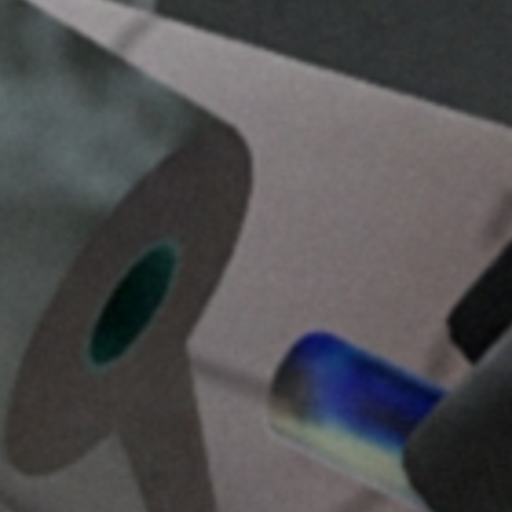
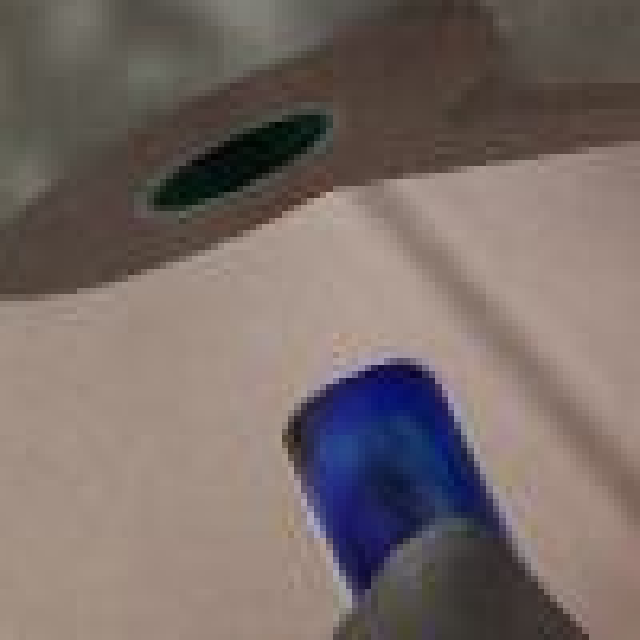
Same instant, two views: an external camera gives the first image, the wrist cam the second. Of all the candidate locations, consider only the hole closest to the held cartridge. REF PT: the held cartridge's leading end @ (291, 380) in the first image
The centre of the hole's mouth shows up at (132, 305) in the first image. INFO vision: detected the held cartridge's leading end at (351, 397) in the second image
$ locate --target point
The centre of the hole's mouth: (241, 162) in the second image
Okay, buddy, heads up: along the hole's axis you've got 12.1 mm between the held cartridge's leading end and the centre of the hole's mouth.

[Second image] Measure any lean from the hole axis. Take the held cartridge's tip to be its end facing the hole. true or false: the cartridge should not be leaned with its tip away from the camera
true
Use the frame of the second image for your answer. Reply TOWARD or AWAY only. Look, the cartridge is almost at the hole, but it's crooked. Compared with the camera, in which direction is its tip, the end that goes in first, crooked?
AWAY
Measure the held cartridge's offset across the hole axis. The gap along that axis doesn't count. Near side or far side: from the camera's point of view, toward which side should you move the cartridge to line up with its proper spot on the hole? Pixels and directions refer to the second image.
Far side
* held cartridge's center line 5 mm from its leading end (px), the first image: (358, 412)
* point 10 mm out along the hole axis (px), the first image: (257, 386)
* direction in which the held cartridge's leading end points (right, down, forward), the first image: [-0.81, -0.38, 0.44]
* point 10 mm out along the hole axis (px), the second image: (336, 361)
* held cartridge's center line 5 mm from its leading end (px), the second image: (398, 498)
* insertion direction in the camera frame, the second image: [-0.42, -0.87, 0.27]
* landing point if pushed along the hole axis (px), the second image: (234, 153)
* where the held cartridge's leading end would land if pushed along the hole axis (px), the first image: (139, 282)
